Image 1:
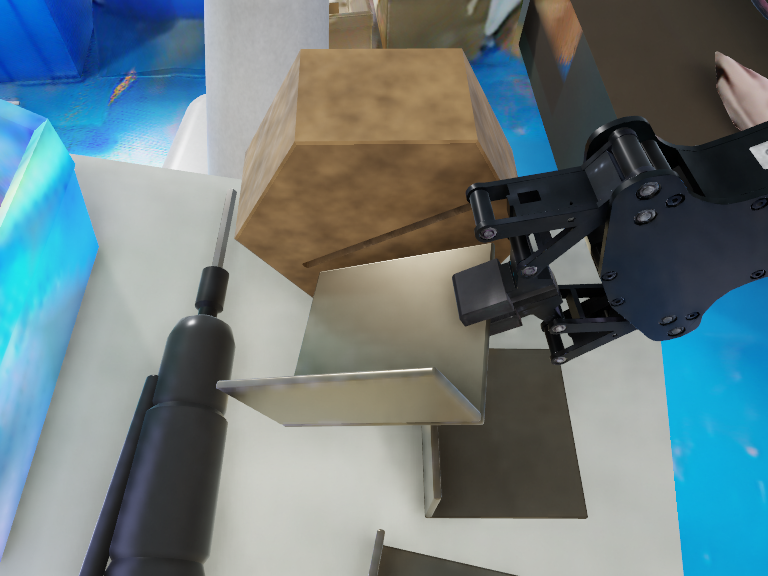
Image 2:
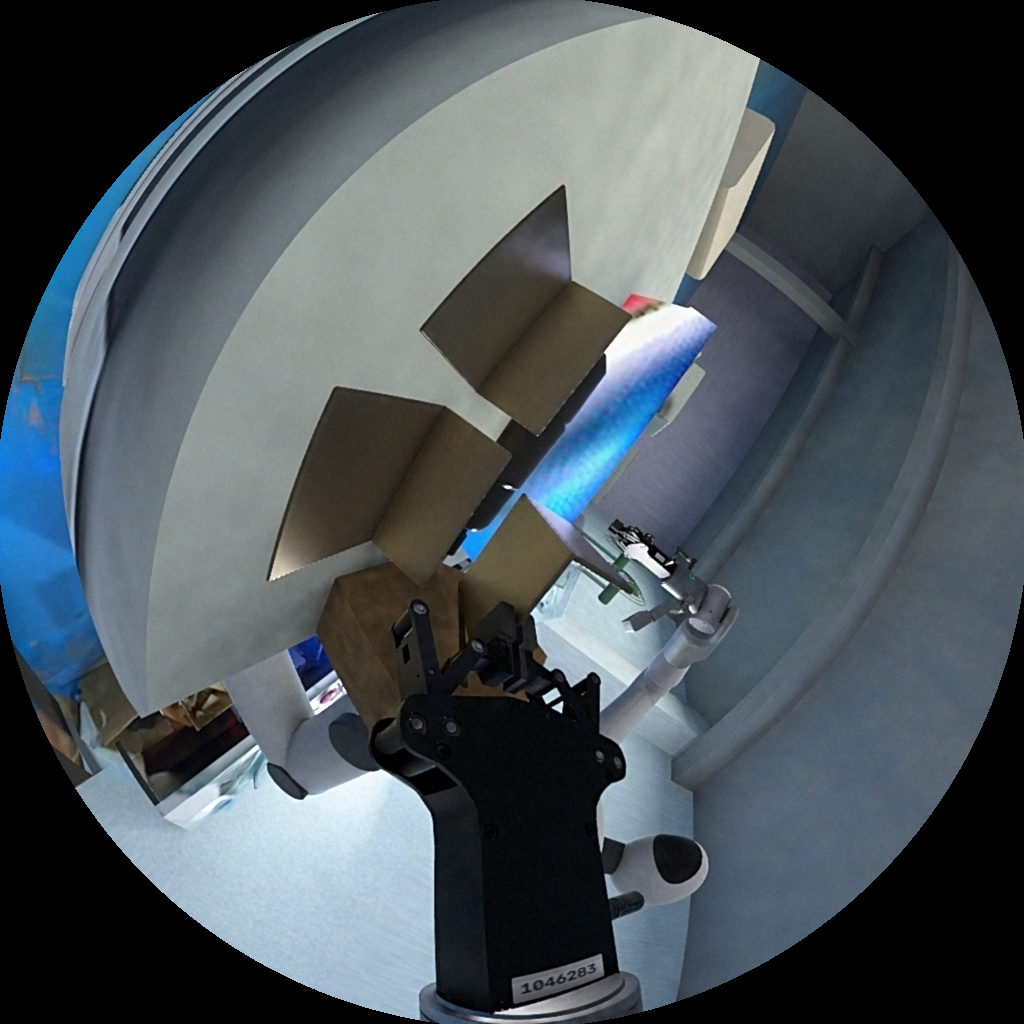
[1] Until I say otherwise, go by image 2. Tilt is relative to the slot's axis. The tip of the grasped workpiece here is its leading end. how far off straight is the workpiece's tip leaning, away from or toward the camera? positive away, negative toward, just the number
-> -11°

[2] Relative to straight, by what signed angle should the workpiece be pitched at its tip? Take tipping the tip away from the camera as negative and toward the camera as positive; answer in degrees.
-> -11°

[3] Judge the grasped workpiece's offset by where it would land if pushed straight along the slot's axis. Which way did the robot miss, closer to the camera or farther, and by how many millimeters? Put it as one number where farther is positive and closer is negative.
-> -6.6 mm

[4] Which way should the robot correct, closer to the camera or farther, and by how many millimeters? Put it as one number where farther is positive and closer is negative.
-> +6.6 mm

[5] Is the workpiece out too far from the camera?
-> No
